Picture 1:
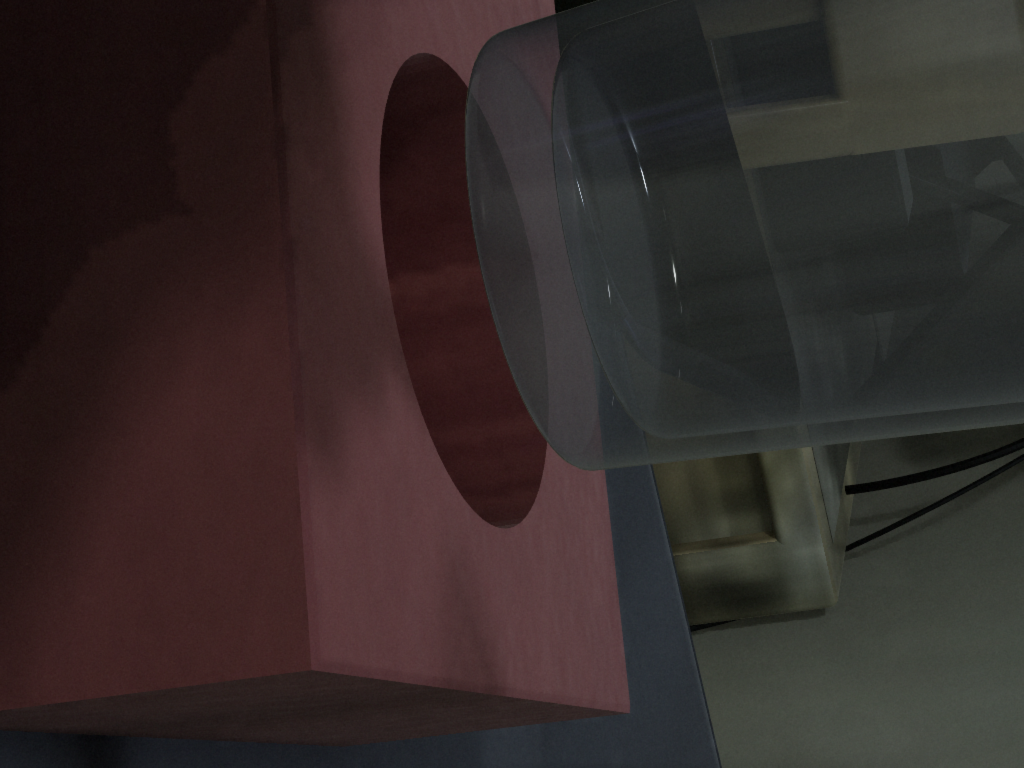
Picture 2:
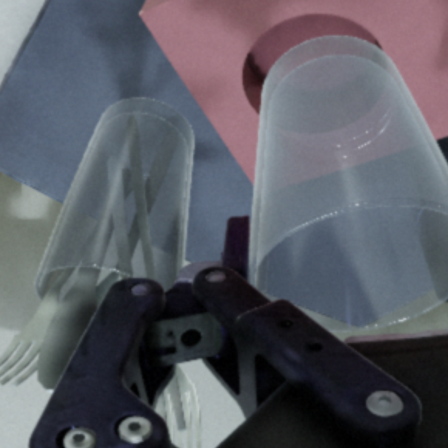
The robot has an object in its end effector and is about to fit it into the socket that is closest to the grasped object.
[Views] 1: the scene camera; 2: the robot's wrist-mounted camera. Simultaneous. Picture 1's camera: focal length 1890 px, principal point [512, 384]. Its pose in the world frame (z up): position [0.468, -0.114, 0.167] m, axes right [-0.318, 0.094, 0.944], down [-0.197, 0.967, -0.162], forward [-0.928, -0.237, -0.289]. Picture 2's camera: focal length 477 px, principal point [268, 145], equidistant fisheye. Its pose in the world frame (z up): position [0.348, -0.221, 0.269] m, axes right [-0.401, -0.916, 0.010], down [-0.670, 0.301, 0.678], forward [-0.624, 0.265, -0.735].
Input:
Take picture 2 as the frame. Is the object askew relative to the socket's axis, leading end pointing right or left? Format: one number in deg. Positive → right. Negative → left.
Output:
-1

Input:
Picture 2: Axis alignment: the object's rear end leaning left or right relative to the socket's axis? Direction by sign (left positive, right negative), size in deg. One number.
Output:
-1

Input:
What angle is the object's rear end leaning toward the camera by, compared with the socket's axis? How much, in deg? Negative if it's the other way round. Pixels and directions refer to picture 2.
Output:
0

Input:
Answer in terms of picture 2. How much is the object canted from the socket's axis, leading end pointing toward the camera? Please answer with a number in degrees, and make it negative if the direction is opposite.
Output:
0

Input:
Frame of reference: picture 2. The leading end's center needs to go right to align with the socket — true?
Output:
no

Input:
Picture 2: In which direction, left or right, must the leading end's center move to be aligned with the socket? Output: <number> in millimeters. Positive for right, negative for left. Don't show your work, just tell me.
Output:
-6.2

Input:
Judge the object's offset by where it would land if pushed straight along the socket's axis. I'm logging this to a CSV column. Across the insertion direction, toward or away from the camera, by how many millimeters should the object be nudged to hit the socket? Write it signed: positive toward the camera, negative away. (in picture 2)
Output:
4.1

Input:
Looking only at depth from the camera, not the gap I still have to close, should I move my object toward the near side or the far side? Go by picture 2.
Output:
Toward the near side.
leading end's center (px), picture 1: [538, 254]
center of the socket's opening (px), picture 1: [473, 290]
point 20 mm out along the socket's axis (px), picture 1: [607, 265]
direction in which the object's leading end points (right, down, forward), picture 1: [-0.94, 0.18, 0.29]
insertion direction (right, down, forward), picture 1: [-0.94, 0.16, 0.29]
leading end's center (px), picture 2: [331, 94]
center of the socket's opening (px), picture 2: [315, 78]
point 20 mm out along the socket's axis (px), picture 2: [319, 105]
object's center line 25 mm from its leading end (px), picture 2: [339, 129]
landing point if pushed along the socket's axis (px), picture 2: [329, 83]
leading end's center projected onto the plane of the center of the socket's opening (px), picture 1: [482, 265]

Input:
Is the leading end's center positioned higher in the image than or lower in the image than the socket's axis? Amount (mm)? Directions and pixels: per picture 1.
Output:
3.3 mm higher
